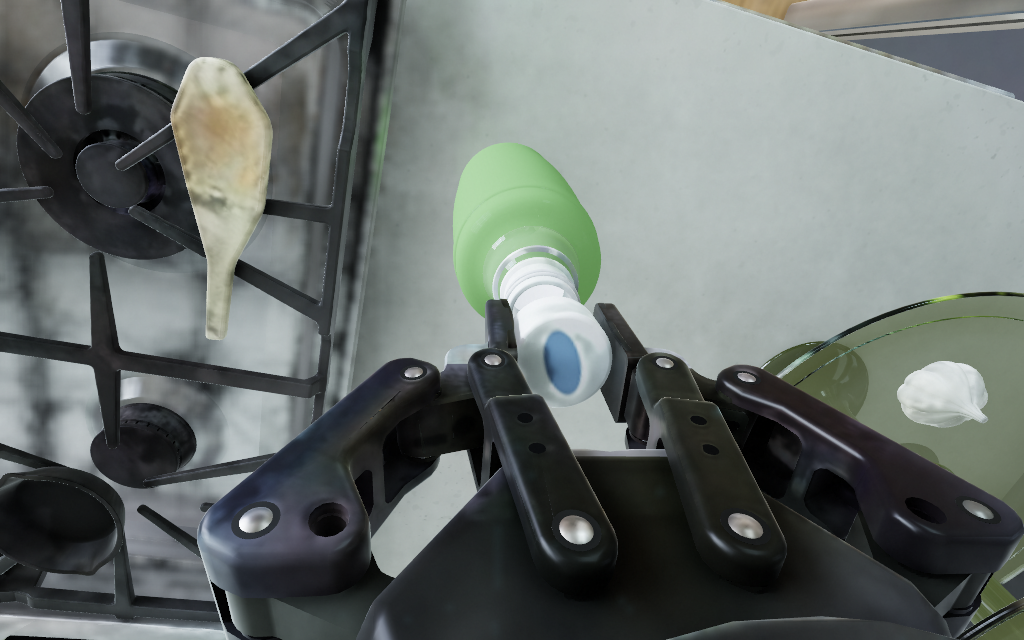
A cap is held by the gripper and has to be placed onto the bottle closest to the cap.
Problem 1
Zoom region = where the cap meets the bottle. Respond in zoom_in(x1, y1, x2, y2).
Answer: zoom_in(480, 270, 630, 420)
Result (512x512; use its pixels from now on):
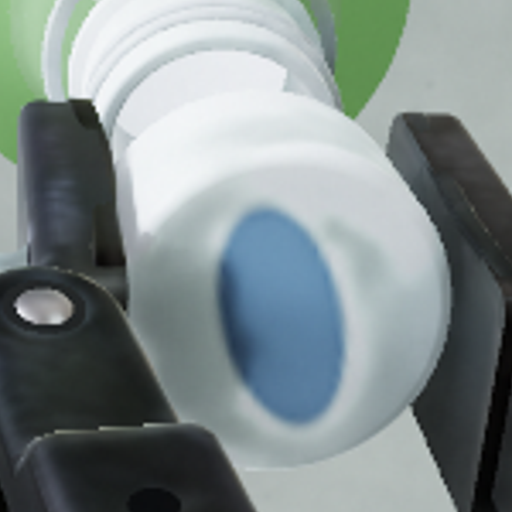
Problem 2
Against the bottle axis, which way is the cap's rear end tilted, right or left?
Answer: right
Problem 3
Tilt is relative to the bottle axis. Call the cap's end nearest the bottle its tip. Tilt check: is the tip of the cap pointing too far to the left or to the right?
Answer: left
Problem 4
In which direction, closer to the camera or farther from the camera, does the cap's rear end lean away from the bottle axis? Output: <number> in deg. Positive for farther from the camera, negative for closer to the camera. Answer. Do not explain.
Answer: -7
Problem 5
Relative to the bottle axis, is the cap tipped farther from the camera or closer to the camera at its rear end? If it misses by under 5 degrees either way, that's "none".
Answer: closer
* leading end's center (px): x=248, y=245
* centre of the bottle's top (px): x=217, y=151
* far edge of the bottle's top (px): x=251, y=256
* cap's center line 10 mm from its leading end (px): x=267, y=286
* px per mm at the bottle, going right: 9.8
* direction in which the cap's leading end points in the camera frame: [-0.10, -0.32, 0.94]
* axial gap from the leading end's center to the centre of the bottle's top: 21 mm
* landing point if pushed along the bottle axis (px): x=217, y=149
